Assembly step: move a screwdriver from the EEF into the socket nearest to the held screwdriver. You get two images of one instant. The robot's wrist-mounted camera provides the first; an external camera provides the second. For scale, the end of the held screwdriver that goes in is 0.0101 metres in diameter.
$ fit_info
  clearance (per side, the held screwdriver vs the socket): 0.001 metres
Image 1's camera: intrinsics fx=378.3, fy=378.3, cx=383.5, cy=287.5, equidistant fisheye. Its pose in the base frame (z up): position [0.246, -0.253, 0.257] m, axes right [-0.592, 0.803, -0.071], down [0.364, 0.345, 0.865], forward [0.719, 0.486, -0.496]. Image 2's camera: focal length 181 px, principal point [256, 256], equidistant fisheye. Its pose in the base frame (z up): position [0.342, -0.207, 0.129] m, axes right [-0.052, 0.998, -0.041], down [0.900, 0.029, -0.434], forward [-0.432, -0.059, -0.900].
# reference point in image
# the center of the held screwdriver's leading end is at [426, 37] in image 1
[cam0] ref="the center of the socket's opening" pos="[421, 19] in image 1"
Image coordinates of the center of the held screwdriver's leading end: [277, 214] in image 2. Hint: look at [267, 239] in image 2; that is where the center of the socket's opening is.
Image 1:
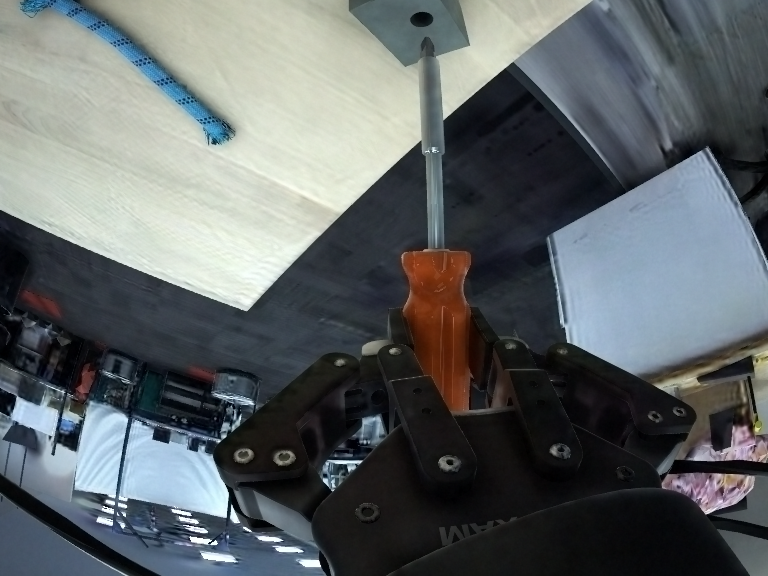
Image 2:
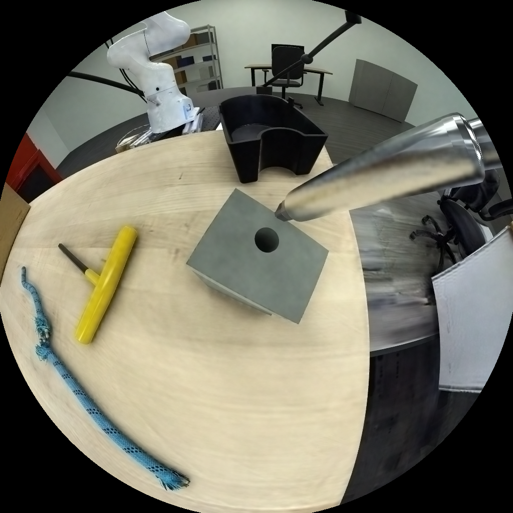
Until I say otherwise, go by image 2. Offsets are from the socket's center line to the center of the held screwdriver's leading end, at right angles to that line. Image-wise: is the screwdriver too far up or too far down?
Too far up
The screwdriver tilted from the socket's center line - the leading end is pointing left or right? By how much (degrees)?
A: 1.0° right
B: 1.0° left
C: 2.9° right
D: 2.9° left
D
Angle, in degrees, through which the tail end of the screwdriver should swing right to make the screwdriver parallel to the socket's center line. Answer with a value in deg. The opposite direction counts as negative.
-2.9
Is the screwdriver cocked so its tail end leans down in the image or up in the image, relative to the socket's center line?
Down
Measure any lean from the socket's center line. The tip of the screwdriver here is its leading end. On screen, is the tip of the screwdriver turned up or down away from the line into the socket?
up
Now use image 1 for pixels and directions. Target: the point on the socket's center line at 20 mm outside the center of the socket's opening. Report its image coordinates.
[426, 46]
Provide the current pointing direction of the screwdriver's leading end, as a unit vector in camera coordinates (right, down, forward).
[-0.02, -1.00, -0.07]
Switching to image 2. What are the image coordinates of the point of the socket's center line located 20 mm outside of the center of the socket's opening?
[286, 227]
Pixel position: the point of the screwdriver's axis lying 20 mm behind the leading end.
[309, 201]
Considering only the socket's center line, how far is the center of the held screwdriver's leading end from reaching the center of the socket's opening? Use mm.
19.0 mm
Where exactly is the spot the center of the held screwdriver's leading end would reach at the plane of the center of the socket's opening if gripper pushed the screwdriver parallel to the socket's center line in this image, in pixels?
[261, 229]
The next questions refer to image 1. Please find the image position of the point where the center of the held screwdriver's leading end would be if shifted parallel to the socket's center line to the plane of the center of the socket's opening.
[422, 12]
